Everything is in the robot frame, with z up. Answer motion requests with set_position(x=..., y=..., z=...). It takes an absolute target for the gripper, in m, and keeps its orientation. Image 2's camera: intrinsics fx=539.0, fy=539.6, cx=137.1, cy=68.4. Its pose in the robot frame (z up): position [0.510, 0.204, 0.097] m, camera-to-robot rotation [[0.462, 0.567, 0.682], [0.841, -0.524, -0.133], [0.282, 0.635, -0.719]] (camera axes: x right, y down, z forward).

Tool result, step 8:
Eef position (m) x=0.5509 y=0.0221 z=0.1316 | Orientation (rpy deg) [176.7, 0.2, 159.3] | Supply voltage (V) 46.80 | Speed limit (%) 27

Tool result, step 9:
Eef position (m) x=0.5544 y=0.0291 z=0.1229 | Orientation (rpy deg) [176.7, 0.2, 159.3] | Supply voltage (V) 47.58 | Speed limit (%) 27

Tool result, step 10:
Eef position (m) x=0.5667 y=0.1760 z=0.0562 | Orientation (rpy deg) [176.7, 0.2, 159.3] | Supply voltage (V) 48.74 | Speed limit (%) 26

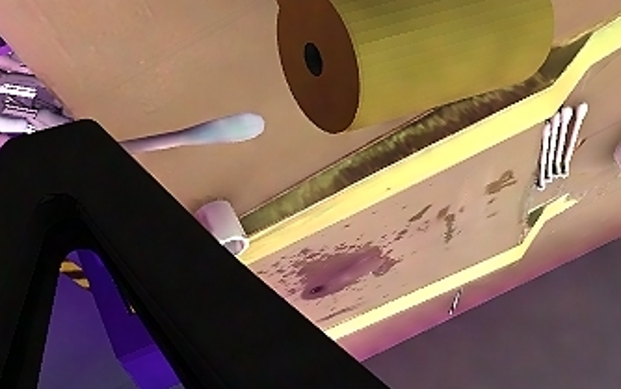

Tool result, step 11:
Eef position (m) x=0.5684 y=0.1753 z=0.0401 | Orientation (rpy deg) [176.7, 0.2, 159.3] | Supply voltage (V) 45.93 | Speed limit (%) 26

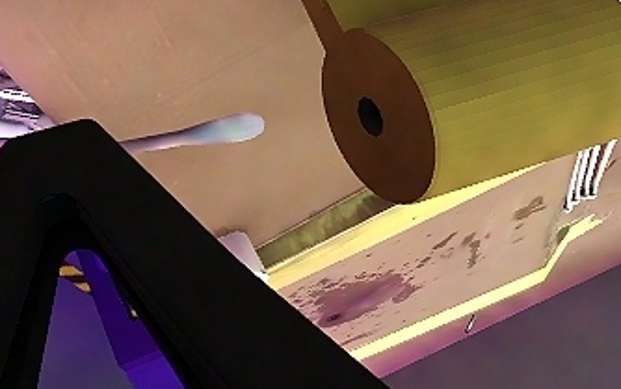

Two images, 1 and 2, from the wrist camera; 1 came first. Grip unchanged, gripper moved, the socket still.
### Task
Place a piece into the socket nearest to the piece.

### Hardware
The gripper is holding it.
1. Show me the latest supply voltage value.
45.93 V
